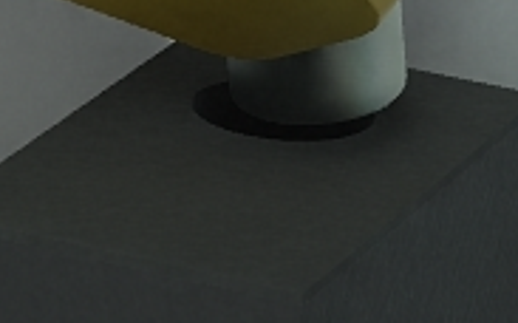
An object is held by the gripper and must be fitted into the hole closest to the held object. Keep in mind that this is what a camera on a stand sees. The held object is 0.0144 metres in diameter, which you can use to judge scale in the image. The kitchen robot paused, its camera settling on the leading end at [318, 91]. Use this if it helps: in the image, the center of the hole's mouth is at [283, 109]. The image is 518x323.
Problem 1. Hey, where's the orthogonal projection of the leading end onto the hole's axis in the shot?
[285, 86]
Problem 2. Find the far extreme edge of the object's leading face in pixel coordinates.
[320, 56]
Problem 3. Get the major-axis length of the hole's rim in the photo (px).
184
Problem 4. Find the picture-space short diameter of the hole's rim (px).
61
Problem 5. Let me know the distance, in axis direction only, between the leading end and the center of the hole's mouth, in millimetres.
2.0
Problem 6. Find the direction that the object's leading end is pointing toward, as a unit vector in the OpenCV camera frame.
[0.09, 0.94, 0.34]
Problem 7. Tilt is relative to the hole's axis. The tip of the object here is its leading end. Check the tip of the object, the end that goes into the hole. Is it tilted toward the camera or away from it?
Away from it
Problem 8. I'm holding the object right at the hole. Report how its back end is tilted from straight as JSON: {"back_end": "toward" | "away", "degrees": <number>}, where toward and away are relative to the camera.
{"back_end": "toward", "degrees": 5}
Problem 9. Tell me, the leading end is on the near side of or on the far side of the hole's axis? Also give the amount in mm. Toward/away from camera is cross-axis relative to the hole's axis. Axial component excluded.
0.7 mm to the near side
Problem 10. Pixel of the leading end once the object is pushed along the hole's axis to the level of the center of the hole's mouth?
[316, 114]
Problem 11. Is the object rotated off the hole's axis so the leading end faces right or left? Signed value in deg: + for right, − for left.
9
